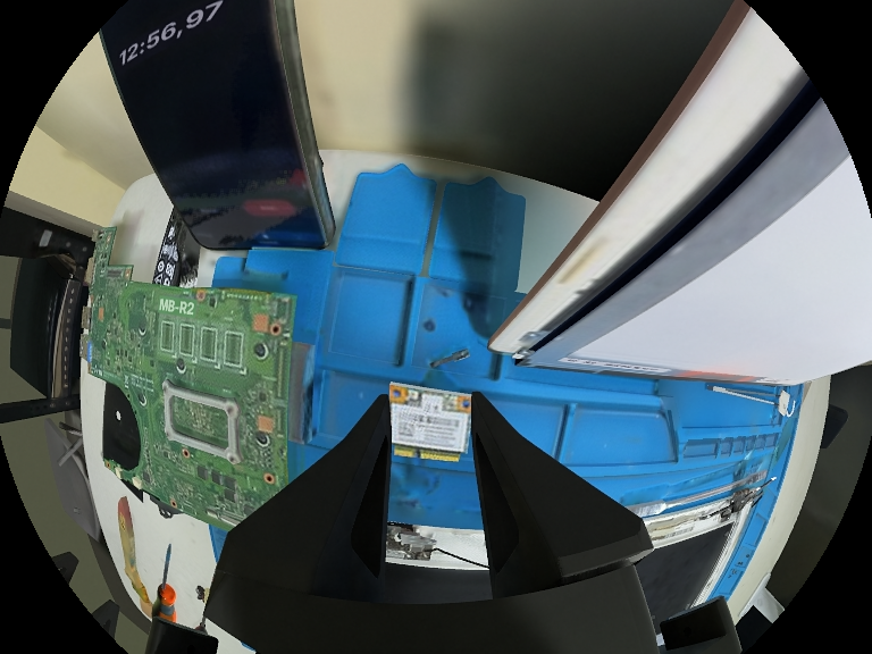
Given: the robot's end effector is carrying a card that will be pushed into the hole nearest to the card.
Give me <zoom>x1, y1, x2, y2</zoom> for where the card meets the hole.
<zoom>190, 204, 640, 654</zoom>
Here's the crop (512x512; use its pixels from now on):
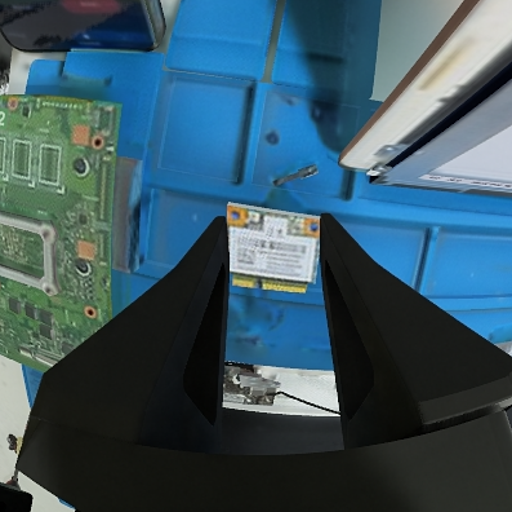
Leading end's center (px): (272, 248)
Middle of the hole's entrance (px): (288, 251)
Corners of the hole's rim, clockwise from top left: (151, 187), (430, 227), (414, 298), (144, 262)
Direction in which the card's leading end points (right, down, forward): [-0.02, -0.13, 0.99]
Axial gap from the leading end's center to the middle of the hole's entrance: 11 mm
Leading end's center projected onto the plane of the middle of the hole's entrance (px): (272, 240)
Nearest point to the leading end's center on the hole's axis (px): (289, 260)
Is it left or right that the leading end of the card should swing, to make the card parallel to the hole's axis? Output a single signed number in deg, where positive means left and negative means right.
0
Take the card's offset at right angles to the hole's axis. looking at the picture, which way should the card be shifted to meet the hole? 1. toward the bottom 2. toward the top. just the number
1
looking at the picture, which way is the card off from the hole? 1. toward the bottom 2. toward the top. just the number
2
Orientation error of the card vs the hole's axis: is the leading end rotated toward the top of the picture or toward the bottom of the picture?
Up
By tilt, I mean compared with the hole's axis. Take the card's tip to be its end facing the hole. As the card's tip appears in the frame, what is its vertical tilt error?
Tip tilted up
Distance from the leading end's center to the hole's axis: 7 mm
